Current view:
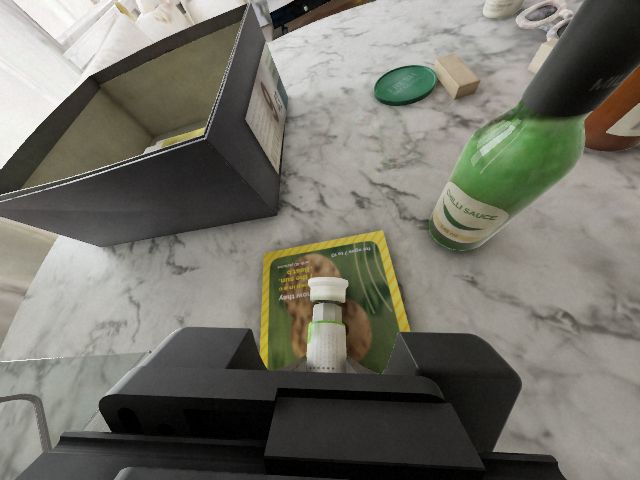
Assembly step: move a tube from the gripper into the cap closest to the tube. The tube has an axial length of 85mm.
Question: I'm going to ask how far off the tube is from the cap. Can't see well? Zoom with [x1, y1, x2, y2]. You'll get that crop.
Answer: [290, 280, 390, 380]
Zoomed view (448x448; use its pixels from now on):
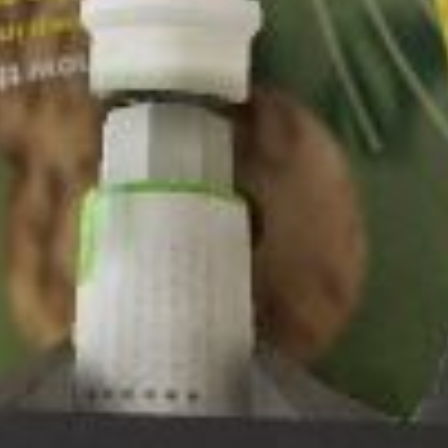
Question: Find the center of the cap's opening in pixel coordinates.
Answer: (168, 97)
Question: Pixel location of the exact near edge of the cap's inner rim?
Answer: (168, 90)
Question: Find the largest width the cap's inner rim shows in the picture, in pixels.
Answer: 137 px
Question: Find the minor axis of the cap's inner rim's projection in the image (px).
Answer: 13 px
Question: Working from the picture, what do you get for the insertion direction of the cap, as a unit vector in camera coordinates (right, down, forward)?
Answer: [0.04, -0.92, 0.38]
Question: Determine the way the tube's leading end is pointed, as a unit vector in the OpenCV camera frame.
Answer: [0.04, -0.78, 0.62]
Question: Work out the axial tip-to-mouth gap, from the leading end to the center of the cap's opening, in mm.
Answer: 5 mm
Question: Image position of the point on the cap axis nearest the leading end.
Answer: (167, 123)
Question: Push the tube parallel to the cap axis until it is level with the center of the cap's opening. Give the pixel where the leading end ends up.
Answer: (167, 99)
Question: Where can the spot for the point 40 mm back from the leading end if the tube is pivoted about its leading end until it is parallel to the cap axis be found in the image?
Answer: (159, 377)
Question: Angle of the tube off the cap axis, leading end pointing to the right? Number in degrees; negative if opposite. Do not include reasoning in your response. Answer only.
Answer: -0.7
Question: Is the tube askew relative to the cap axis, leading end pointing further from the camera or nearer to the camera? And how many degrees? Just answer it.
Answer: further, 16.0 deg
